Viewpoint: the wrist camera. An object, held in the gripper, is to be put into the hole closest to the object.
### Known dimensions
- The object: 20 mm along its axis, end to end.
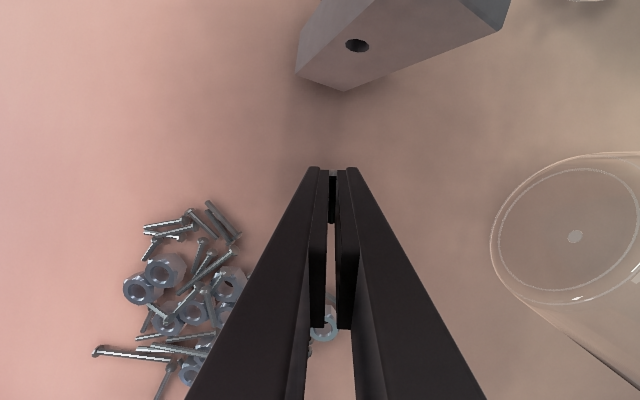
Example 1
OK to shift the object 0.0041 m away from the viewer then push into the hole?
Not yet. That move goes the wrong way. Swing the object's back end 9 deg to the left and 11 deg toward the viewer, pivoting on its leading end. Move the object 0.0041 m toward the viewer. Then guide it straight in.
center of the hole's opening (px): (357, 46)
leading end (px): (333, 169)
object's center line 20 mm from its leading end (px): (331, 222)
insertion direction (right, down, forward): [0.18, -0.96, -0.22]
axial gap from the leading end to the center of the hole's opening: 0.0350 m
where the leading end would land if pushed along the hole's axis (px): (355, 53)
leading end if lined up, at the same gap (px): (332, 170)
